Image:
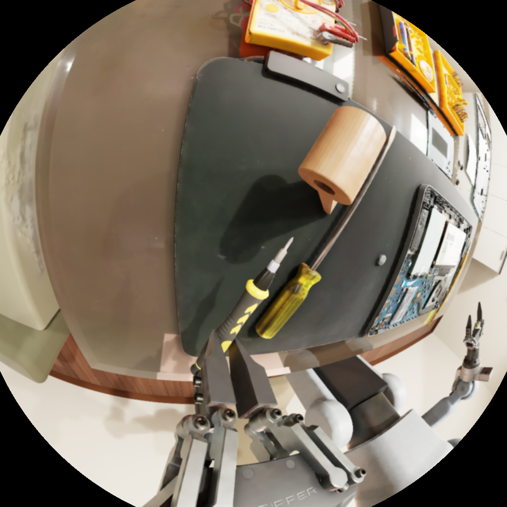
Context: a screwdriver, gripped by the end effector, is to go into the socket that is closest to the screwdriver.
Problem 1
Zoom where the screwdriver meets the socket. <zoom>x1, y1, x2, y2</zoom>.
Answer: <zoom>250, 150, 390, 290</zoom>
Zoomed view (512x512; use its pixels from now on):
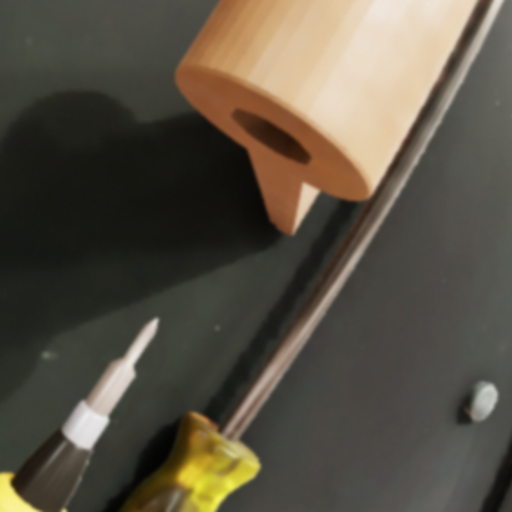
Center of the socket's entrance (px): (271, 136)
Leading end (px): (157, 318)
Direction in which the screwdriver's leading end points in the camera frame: [0.52, -0.81, -0.26]

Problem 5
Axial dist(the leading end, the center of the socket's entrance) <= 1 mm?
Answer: No
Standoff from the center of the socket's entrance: 31.4 mm
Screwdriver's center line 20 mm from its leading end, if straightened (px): (83, 429)
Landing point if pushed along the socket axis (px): (269, 139)

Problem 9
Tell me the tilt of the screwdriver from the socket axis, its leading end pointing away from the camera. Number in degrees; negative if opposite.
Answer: -2

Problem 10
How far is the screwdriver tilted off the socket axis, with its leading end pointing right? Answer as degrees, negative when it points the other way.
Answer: 1

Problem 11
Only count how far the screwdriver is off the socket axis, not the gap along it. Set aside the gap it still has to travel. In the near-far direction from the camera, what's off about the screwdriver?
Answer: It's too far from the camera.

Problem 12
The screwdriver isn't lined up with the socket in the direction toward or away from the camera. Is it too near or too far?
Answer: Too far
